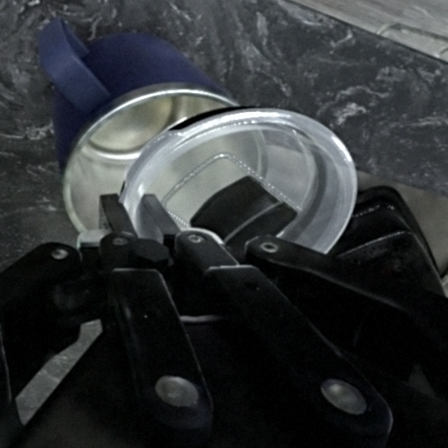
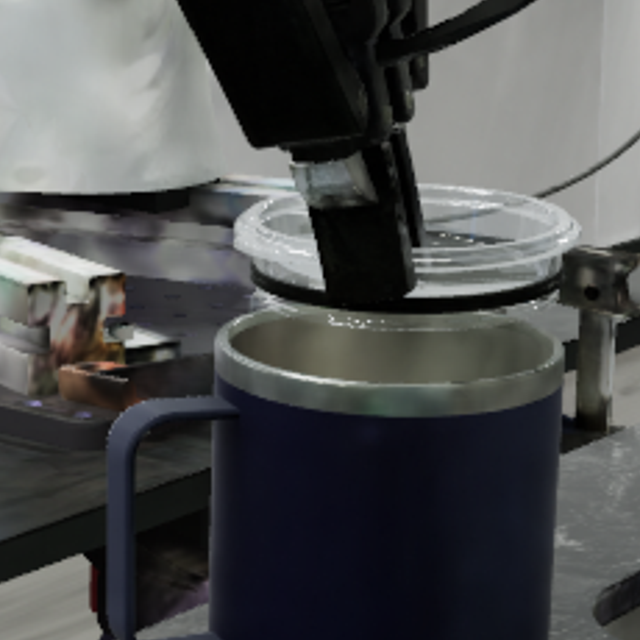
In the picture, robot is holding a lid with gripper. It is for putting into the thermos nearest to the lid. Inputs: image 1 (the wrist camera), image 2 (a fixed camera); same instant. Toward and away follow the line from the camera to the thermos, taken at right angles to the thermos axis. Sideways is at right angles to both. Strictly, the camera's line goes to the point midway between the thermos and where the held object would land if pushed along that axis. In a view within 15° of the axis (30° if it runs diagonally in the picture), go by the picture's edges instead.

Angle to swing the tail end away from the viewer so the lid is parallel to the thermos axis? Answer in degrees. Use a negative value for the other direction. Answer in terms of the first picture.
2
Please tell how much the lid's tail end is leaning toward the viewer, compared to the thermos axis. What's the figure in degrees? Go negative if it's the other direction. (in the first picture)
2
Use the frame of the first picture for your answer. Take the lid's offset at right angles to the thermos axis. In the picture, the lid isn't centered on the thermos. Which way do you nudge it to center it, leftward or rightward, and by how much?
Leftward, 16 mm
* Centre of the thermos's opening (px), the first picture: (164, 185)
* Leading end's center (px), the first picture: (212, 191)
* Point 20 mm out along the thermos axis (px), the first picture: (179, 213)
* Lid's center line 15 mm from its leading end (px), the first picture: (227, 212)
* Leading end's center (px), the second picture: (408, 298)
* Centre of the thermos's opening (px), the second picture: (391, 339)
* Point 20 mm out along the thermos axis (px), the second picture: (394, 264)
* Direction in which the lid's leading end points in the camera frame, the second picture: [-0.03, 0.97, 0.25]
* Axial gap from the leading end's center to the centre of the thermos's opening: 7 mm
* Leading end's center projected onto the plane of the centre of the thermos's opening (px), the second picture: (407, 323)
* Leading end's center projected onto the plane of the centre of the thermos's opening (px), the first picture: (206, 182)
